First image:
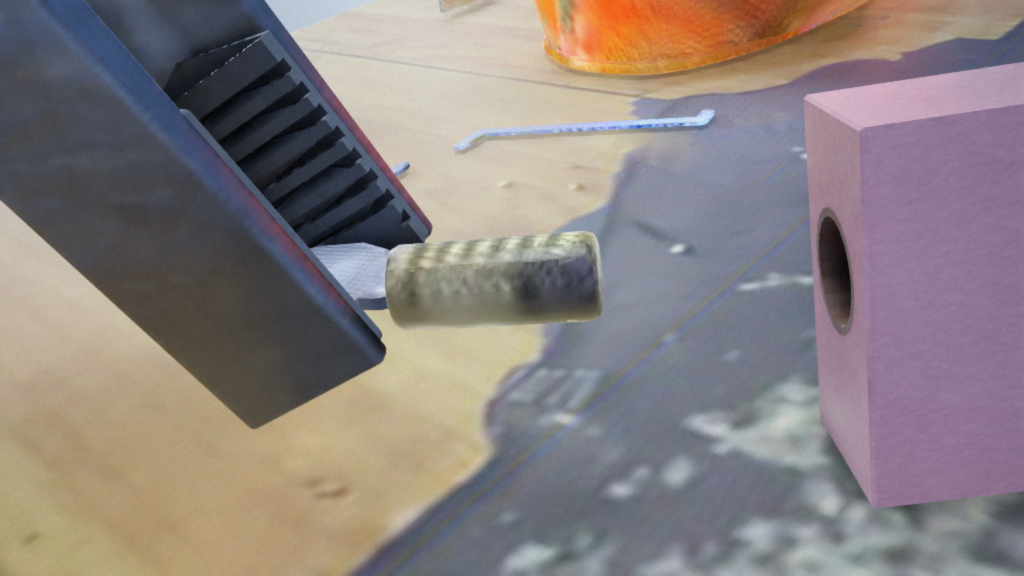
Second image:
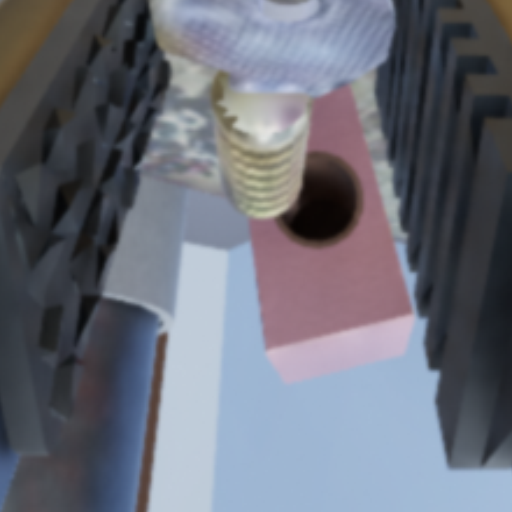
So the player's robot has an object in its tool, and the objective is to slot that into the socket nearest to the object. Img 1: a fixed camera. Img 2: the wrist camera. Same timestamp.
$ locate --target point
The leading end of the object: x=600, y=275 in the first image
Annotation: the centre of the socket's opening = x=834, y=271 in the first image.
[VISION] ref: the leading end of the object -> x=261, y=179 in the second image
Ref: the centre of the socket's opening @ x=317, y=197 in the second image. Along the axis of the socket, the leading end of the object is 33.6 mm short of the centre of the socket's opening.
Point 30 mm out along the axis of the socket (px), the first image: x=627, y=299
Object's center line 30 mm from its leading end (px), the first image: x=390, y=288
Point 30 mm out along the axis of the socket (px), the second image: x=307, y=132
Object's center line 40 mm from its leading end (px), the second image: x=262, y=37
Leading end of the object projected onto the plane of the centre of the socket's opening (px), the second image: x=282, y=245
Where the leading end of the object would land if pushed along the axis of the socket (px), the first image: x=849, y=240

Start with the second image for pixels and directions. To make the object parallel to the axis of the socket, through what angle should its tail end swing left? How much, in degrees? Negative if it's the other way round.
7

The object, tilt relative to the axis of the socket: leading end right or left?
Left

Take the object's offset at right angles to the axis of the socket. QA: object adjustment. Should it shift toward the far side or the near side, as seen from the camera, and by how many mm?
Far side, 7.0 mm

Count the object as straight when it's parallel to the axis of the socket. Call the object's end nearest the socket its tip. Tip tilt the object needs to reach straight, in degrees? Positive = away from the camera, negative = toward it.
-2°

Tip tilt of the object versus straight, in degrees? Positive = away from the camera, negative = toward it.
+2°

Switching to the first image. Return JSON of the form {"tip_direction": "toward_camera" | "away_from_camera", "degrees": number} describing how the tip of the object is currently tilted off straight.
{"tip_direction": "toward_camera", "degrees": 5}

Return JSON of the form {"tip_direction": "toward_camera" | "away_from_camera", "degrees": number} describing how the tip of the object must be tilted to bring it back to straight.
{"tip_direction": "away_from_camera", "degrees": 5}
